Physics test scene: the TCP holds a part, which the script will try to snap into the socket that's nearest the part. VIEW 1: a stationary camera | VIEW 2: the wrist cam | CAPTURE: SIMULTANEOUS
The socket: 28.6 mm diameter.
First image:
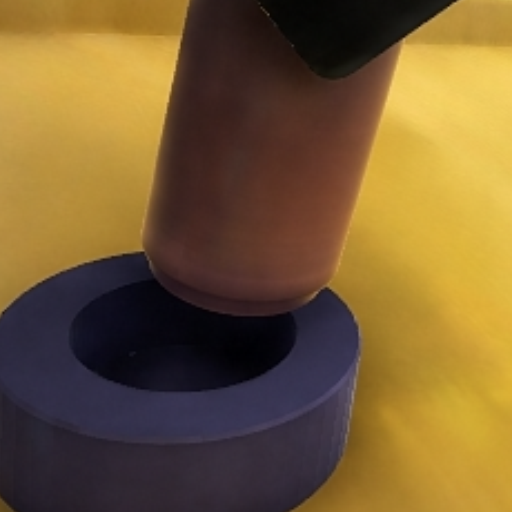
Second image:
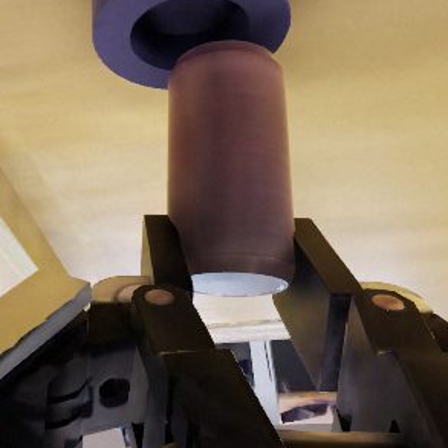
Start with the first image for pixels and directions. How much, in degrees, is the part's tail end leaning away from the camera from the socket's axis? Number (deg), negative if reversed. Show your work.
If it were straight, the part would be seen about 61° from end-on
It's seen about 58° from end-on
Its tail end leans 61 - 58 = 3° nearer to the camera, so its leading end points further from the camera
=> -3
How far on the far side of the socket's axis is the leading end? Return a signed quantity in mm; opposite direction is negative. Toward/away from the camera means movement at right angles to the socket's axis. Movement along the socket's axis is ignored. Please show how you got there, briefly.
The first image: leading end at (238, 268), socket at (188, 328)
The second image: leading end at (225, 66), socket at (189, 35)
Let g be the gap along the axis, d the offset away from the first image's camera, and s the offset to the right in the first image
s ≈ 5.8 mm
In the first image it looks 8.6 mm out along the axis: 0.84 g + 0.54 d - 0.01 s = 8.6
In the second image it looks 7.6 mm across the axis (right is positive): 0.96 d - 0.29 s = 7.6
Solving: g = 4.1 mm, d = 9.7 mm
=> 9.7
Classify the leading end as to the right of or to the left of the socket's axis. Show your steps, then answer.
Leading end at (238, 268), socket at (188, 328)
Gap along the axis ≈ 4.2 mm
Pushed straight in, it lands at (235, 293)
Its miss has a component of 43.8 px to the right
Scale that way ≈ 7.56 px/mm
Offset = 43.8 / 7.56 = 5.8 mm
=> right
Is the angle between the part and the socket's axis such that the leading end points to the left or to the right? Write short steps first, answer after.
Leading end at (238, 268)
30 mm back along its center line: (284, 82)
If it were straight, that would be at (258, 75)
The difference has a component of 26.3 px to the right
At about 7.76 px/mm, that's 26.3 / 7.76 = 3.4 mm
Its tail end leans asin(3.4 / 30) = 7° that way, so its leading end points to the left
=> left
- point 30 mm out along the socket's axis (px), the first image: (206, 124)
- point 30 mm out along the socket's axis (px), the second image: (201, 144)
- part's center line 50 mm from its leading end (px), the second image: (230, 266)
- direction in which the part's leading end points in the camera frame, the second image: [0.06, -0.92, 0.38]
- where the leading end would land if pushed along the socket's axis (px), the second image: (223, 52)
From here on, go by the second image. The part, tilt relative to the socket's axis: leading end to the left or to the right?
right
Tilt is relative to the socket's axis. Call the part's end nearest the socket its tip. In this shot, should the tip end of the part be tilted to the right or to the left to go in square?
It should be tilted to the left.
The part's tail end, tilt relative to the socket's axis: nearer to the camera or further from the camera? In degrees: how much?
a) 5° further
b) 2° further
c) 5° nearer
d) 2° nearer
a
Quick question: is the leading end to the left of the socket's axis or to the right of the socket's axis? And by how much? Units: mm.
right, 7.3 mm
